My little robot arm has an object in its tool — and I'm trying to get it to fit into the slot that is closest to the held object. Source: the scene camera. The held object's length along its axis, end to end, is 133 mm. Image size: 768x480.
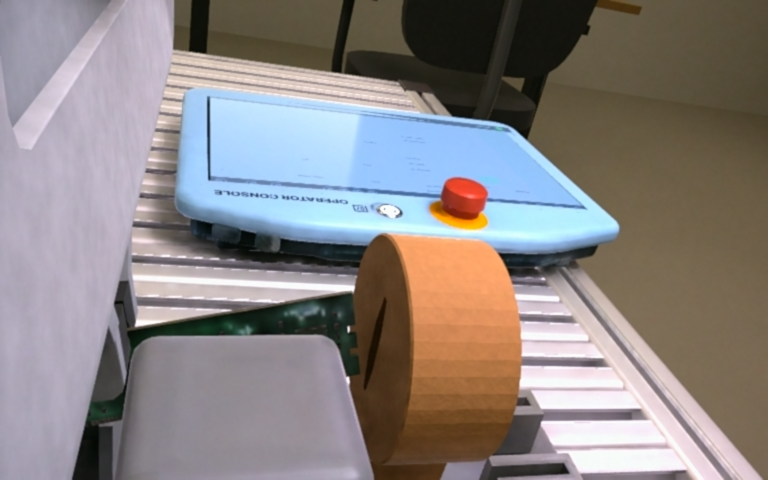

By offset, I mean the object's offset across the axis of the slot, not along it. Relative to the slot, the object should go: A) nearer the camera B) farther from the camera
B
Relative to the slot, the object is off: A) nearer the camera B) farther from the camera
A
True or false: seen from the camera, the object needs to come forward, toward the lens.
False
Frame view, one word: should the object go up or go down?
down
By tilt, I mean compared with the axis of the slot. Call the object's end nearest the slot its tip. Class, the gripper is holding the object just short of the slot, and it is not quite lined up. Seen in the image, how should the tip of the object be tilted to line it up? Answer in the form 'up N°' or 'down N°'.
down 12°
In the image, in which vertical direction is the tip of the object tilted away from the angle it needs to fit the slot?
Up
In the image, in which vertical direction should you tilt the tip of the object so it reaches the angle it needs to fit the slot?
Down
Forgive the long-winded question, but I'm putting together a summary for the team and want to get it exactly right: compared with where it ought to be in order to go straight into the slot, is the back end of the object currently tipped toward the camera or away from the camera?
Away
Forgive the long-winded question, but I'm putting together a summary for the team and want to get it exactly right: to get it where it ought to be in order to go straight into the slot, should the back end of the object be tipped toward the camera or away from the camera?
Toward
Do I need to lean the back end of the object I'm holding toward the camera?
Yes.
